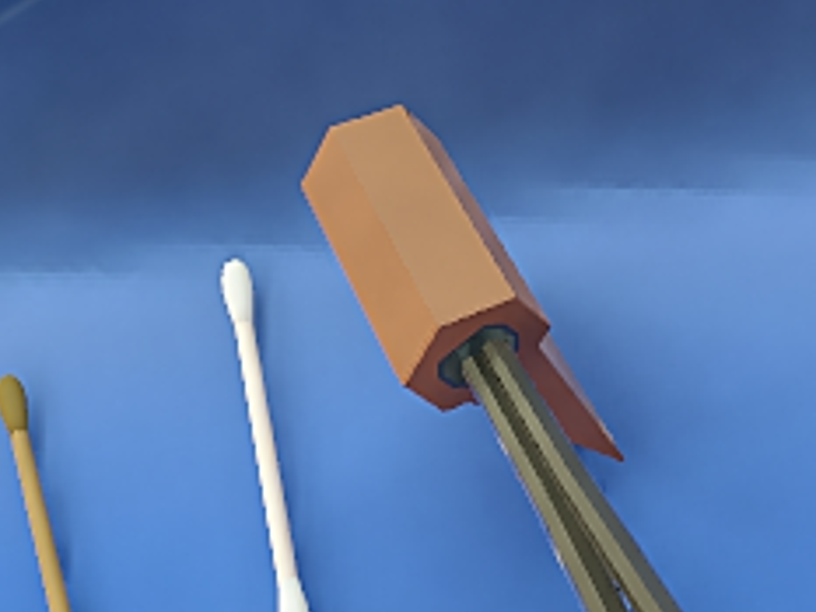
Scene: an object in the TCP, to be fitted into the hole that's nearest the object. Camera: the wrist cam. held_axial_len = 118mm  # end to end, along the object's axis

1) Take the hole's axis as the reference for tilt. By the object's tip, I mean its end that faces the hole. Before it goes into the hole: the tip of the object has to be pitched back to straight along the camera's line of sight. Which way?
Away from the lens
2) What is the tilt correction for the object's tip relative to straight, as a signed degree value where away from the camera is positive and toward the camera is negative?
+3°
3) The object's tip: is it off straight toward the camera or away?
Toward, by 3°.
